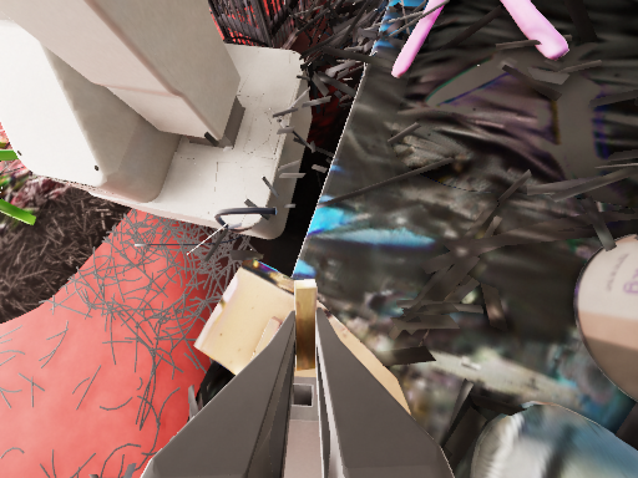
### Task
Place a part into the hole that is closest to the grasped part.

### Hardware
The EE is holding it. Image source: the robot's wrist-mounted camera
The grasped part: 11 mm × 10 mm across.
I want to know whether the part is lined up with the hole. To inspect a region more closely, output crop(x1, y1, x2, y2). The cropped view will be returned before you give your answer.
crop(210, 280, 370, 440)
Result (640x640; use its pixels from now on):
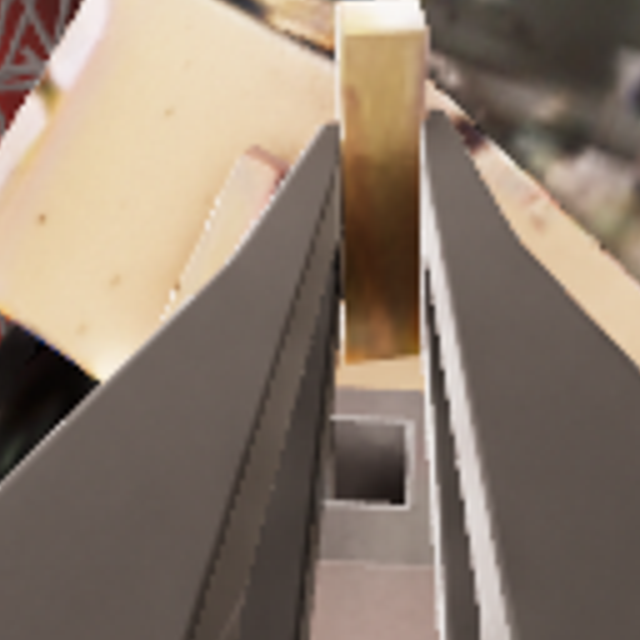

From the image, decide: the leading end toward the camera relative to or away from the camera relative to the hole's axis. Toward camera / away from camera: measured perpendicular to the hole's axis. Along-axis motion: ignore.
Away

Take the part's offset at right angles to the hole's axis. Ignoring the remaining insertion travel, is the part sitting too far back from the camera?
Yes.

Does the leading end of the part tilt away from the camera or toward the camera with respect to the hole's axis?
Toward

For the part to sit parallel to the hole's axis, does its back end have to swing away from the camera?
No

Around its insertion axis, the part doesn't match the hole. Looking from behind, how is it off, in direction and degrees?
Counter-clockwise by 10°

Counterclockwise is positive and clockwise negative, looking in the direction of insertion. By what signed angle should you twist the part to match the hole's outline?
-10°

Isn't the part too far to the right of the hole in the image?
Yes

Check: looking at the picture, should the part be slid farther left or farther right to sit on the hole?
Farther left

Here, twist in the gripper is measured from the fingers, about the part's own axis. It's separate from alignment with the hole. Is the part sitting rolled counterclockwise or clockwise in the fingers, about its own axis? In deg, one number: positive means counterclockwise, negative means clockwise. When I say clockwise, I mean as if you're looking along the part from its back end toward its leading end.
+6
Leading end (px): (381, 332)
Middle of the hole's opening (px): (366, 460)
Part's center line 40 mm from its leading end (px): (381, 71)
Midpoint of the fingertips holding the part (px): (383, 151)
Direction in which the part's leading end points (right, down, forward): [-0.01, 0.98, 0.19]
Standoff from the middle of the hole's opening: 16.4 mm
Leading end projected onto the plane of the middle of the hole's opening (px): (379, 417)
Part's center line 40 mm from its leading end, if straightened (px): (386, 90)
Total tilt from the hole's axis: 6 degrees
